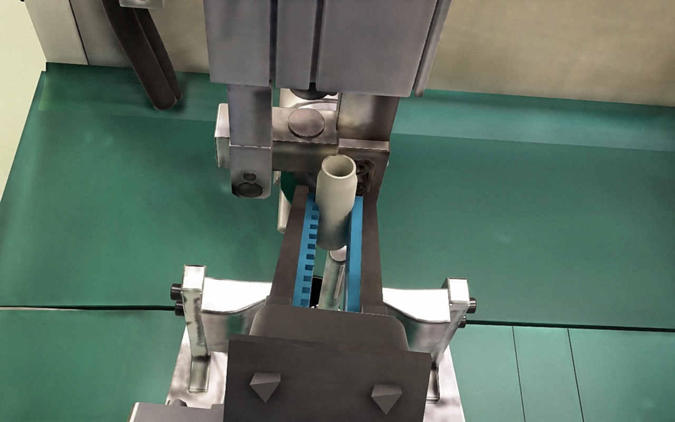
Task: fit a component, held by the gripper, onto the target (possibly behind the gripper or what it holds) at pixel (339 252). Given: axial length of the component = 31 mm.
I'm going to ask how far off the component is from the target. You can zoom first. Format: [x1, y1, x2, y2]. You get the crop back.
[270, 150, 390, 270]
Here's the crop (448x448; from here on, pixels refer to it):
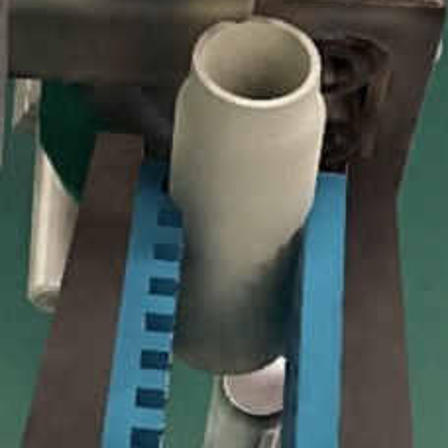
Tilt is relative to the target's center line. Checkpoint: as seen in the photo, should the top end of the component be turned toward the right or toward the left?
right
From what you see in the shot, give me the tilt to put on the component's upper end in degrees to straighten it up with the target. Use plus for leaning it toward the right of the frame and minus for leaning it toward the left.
2°
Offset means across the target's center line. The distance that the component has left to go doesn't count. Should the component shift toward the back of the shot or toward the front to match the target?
Toward the front
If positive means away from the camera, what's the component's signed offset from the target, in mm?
+1.3 mm
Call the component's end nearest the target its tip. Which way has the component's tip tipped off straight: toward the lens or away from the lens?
Toward the lens, by 9°.
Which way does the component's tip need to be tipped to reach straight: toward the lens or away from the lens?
Away from the lens, by 9°.
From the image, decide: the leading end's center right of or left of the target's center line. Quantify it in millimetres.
Left, 3.7 mm
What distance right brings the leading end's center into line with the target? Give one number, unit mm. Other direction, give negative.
3.7
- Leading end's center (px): (225, 325)
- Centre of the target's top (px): (260, 380)
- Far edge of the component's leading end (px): (236, 274)
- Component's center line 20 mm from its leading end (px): (245, 159)
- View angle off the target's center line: 29°
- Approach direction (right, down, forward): [-0.10, 0.52, 0.85]
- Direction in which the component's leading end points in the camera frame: [-0.08, 0.65, 0.75]
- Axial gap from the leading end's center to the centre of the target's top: 5.6 mm
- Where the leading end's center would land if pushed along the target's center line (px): (219, 358)
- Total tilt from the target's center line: 9°
